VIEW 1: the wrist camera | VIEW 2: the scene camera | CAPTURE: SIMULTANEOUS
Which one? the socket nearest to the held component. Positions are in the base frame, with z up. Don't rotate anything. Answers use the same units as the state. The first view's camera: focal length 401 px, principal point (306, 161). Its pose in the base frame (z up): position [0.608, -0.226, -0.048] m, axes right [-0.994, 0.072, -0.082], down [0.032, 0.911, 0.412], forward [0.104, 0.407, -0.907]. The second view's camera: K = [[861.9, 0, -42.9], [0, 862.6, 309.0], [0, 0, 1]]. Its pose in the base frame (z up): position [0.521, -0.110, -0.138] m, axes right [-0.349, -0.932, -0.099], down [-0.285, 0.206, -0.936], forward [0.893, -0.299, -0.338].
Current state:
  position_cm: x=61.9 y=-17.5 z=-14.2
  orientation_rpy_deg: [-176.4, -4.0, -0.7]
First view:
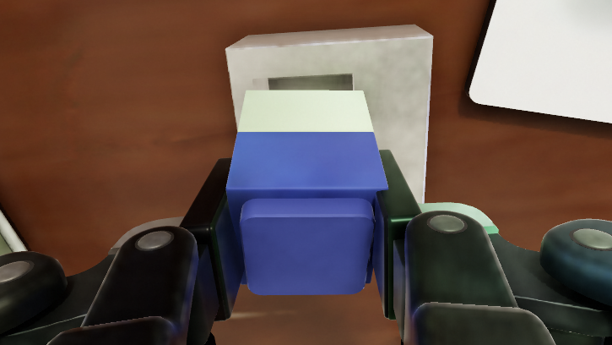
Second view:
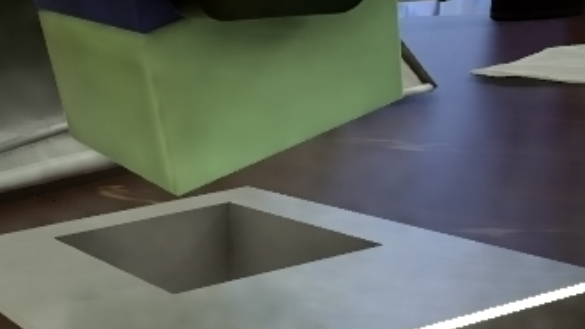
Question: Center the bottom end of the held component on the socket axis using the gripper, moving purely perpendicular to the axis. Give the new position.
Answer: x=62.0 y=-17.3 z=-14.2
